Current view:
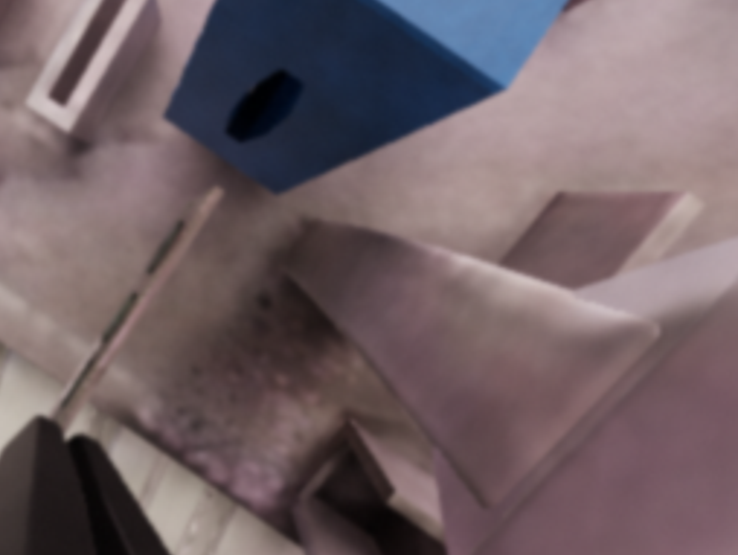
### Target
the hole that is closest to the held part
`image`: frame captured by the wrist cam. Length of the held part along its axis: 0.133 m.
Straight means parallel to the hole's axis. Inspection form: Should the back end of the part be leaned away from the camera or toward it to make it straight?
The back end should be leaned 3° toward the camera.

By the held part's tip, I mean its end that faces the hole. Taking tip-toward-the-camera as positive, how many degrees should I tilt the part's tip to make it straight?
-3 degrees

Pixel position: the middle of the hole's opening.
[258, 113]

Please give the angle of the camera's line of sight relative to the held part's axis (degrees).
81

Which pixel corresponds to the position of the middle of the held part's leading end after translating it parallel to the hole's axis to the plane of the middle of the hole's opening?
[259, 114]

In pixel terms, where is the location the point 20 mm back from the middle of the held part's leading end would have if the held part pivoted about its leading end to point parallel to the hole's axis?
[138, 294]

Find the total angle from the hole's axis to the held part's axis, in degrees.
3
